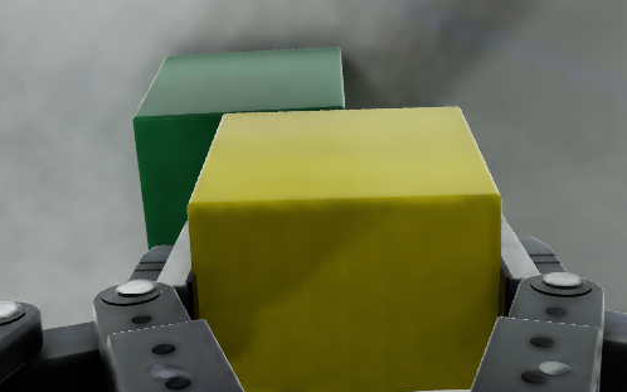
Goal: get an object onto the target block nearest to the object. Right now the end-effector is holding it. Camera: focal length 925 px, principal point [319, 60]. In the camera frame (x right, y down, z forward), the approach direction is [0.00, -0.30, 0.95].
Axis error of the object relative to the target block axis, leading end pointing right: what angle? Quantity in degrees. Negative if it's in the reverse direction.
+1.1
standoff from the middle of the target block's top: 21.1 mm
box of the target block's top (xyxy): [130, 106, 355, 306]
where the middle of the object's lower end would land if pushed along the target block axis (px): [342, 177]
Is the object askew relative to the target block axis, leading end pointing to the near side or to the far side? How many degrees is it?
far side, 3.7°
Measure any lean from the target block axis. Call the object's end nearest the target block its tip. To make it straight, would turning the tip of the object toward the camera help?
Yes
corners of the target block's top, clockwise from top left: [130, 117], [345, 106], [355, 296], [153, 306]
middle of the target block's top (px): [246, 209]
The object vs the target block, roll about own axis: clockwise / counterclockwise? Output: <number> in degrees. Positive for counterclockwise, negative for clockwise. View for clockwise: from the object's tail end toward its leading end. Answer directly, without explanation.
-1.1
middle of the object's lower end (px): [344, 219]
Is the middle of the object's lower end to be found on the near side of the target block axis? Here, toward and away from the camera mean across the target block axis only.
yes
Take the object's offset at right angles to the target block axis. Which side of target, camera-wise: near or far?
Near.
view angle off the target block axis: 27.0°
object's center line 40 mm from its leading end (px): [347, 314]
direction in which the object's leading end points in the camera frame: [0.01, -0.24, 0.97]
